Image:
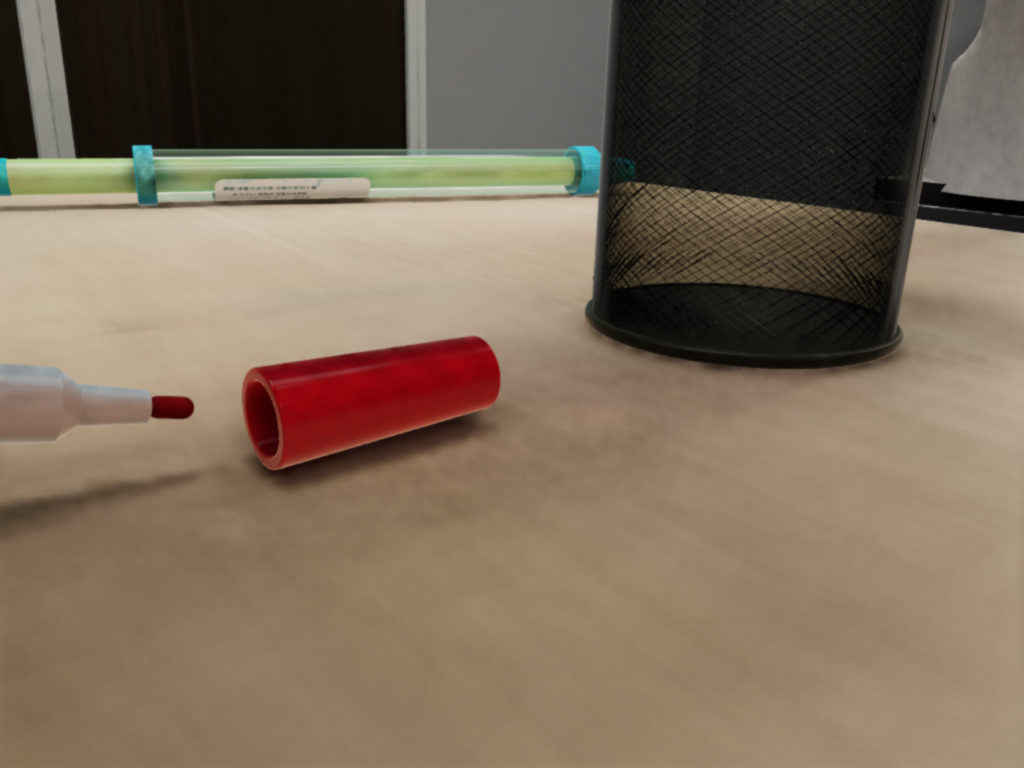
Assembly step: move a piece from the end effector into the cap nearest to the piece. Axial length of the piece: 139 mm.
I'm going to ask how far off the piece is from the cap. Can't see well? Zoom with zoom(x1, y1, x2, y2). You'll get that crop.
zoom(0, 200, 430, 630)
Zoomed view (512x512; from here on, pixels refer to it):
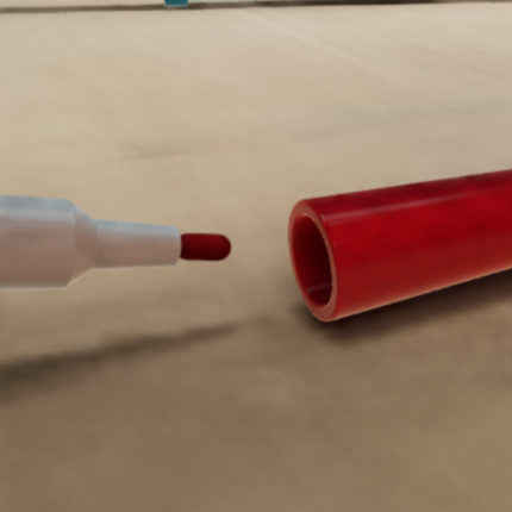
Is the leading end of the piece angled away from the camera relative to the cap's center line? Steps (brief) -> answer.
If it were straight, the piece would be seen about 74° from end-on
It's seen about 70° from end-on
Its back end leans 74 - 70 = 4° toward the camera, so its leading end points away from the camera
=> yes
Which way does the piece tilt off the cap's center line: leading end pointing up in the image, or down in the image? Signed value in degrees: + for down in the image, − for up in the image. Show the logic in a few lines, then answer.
Leading end at (229, 247)
20 mm back along its center line: (64, 243)
If it were straight, that would be at (65, 280)
The difference has a component of 35.9 px up in the image
At about 8.22 px/mm, that's 35.9 / 8.22 = 4.4 mm
Its back end leans asin(4.4 / 20) = 13° that way, so its leading end points down in the image
=> 13
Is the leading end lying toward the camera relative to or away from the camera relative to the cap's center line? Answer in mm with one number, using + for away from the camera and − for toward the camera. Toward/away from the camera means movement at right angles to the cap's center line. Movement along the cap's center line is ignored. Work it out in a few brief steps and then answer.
Leading end at (229, 247), cap at (311, 261)
Gap along the axis ≈ 8.3 mm
Pushed straight in, it lands at (290, 235)
Its miss has a component of 15.3 px away from the camera
Scale that way ≈ 2.58 px/mm
Offset = 15.3 / 2.58 = 5.9 mm
=> 5.9
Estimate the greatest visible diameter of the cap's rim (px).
92 px
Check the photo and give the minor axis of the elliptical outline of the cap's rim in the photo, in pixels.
33 px
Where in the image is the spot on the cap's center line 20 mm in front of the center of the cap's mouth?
(155, 295)
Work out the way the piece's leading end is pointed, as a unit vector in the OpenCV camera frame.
[0.77, 0.04, 0.64]
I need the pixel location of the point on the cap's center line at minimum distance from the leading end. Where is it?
(249, 274)
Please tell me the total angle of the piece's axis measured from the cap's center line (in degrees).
13°
